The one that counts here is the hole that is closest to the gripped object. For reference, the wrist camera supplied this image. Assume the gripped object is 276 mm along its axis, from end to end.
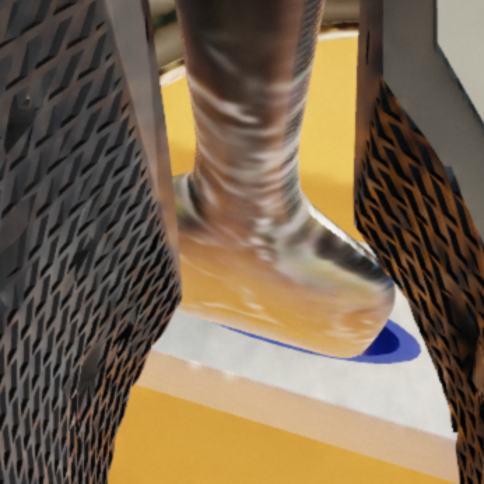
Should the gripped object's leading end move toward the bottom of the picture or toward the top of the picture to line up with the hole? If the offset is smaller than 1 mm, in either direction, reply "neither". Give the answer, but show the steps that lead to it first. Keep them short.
Leading end at (245, 331), hole at (282, 312)
Gap along the axis ≈ 30.8 mm
Pushed straight in, it lands at (248, 366)
Its miss has a component of 53.5 px toward the bottom of the picture
Scale that way ≈ 5.25 px/mm
Offset = 53.5 / 5.25 = 10.2 mm
Final answer: Up
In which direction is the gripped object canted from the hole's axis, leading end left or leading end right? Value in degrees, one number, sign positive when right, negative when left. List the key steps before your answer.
Leading end at (245, 331)
50 mm back along its center line: (246, 249)
If it were straight, that would be at (239, 247)
The difference has a component of 7.0 px right
At about 7.91 px/mm, that's 7.0 / 7.91 = 0.9 mm
Its rear end leans asin(0.9 / 50) = 1° that way, so its leading end points left
Final answer: -1
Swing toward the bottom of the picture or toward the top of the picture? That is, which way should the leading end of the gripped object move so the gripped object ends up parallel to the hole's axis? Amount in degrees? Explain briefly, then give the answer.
Leading end at (245, 331)
50 mm back along its center line: (246, 249)
If it were straight, that would be at (239, 247)
The difference has a component of 1.9 px toward the bottom of the picture
At about 7.57 px/mm, that's 1.9 / 7.57 = 0.3 mm
Its rear end leans asin(0.3 / 50) = 0° that way
Final answer: 0 degrees
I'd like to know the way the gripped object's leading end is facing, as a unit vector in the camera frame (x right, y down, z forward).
[0.11, 0.32, 0.94]
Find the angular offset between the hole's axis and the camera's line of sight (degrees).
13 degrees
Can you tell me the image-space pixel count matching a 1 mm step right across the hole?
5.3
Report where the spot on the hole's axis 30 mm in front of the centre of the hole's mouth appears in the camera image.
(284, 271)
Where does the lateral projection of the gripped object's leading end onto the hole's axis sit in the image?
(284, 270)
